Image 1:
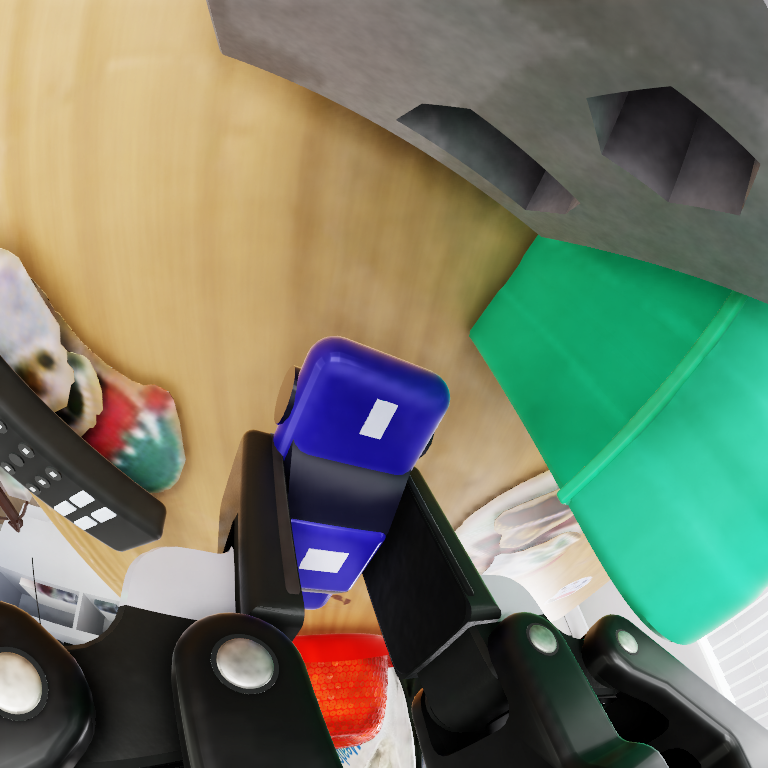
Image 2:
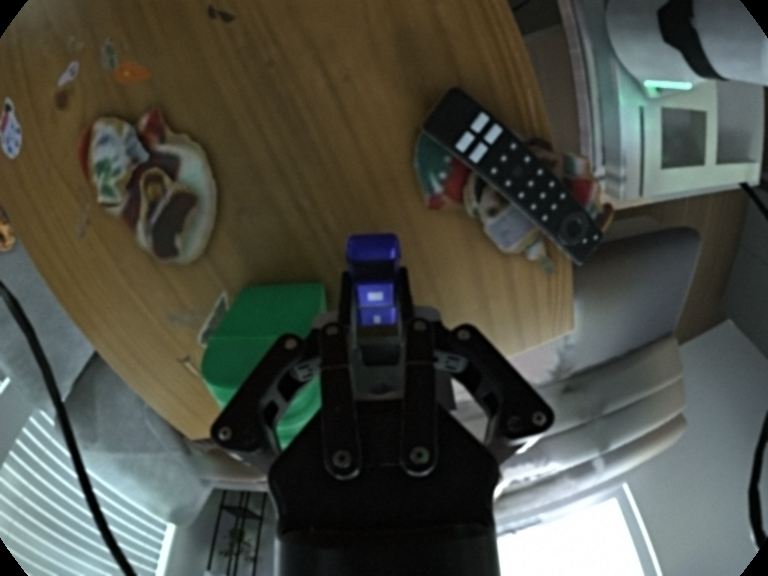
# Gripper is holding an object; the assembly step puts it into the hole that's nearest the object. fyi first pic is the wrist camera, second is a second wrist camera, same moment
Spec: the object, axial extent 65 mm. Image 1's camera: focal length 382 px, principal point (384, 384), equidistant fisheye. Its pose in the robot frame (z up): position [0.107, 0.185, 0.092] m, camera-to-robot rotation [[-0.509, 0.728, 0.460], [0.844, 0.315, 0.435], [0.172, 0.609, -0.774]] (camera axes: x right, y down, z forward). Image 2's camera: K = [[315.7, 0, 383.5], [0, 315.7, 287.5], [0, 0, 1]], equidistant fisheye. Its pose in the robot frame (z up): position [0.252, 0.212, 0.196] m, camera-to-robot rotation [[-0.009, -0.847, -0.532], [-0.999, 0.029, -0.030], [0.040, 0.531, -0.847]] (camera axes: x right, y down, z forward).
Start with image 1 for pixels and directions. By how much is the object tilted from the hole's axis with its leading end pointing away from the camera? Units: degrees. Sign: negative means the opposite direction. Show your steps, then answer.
Leading end at (393, 357)
30 mm back along its center line: (323, 497)
If it were straight, that would be at (319, 496)
The difference has a component of 1.0 px away from the camera
At about 2.98 px/mm, that's 1.0 / 2.98 = 0.3 mm
Its back end leans asin(0.3 / 30) = 1° that way, so its leading end points toward the camera
Final answer: -1
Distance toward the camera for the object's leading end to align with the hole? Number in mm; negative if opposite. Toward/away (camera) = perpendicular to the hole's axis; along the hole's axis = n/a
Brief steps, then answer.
Image 1: leading end at (393, 357), hole at (495, 161)
Image 2: leading end at (377, 321), hole at (380, 355)
Let g be the gap along the axis, d the offset away from image 1's camera, and s the offset to the right in image 1
s ≈ 0.5 mm
In image 1 it looks 33.4 mm out along the axis: 0.93 g + 0.37 d = 33.4
In image 2 it looks 20.7 mm out along the axis: 0.54 g + 0.75 d - 0.39 s = 20.7
Solving: g = 34.8 mm, d = 2.8 mm
Final answer: 2.8
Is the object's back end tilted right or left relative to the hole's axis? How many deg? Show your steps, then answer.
Leading end at (393, 357)
30 mm back along its center line: (323, 497)
If it were straight, that would be at (319, 496)
The difference has a component of 3.3 px right
At about 5.29 px/mm, that's 3.3 / 5.29 = 0.6 mm
Its back end leans asin(0.6 / 30) = 1° that way, so its leading end points left
Final answer: 1 degree right
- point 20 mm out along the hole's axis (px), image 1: (435, 273)
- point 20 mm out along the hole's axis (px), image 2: (380, 338)
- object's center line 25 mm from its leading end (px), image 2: (375, 293)
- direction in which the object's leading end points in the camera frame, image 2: [0.02, 0.70, 0.71]
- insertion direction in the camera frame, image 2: [0.00, 0.70, 0.71]
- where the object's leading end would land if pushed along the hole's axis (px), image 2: (378, 352)
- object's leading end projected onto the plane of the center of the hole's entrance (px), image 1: (495, 168)
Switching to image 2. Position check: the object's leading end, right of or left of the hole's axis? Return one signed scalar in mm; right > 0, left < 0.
-1.7
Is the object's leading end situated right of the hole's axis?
no
